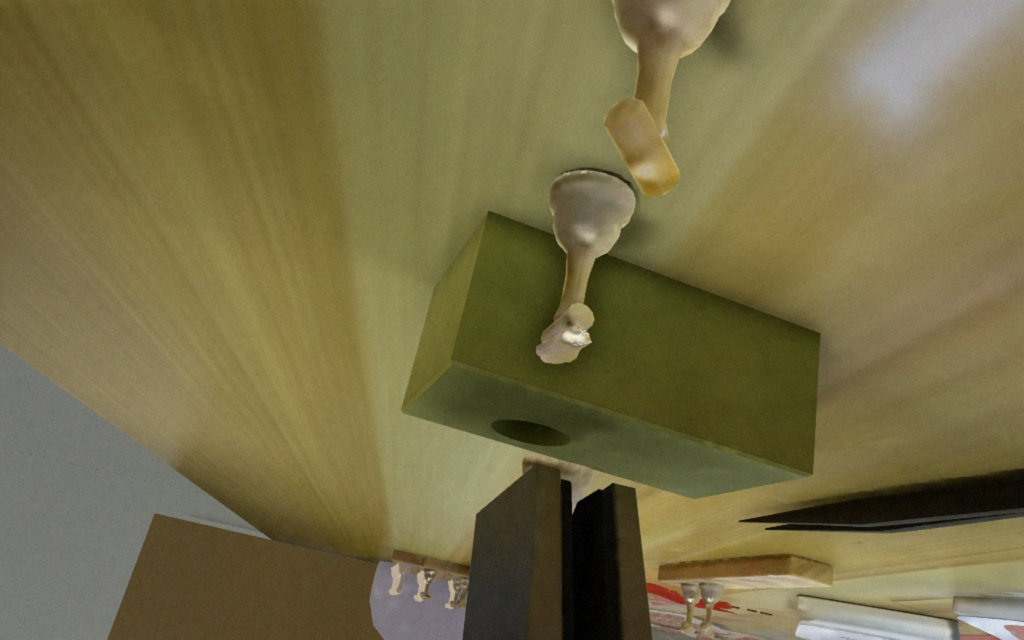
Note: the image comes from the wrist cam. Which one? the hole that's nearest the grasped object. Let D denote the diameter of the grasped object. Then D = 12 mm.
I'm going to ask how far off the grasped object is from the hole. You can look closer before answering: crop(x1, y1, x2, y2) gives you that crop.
crop(420, 300, 690, 570)
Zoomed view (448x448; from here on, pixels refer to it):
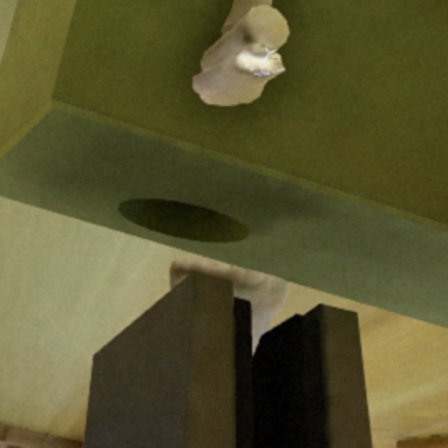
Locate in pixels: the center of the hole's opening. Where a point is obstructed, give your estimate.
[183, 221]
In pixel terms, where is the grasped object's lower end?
[230, 272]
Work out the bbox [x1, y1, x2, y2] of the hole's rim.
[117, 198, 249, 242]
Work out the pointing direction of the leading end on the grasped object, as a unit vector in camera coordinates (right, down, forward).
[0.19, -0.94, 0.28]
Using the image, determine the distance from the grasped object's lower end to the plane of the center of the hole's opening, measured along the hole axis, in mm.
5.0 mm
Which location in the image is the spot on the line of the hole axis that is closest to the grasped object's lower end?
[173, 267]
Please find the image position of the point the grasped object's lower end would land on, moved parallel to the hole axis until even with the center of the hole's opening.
[238, 225]
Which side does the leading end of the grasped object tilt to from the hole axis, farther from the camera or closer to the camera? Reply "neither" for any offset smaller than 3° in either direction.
Closer
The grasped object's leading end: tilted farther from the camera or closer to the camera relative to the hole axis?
Closer
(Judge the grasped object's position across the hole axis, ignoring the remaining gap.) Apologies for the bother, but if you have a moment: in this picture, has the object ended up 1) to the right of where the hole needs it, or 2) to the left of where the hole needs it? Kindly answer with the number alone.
1
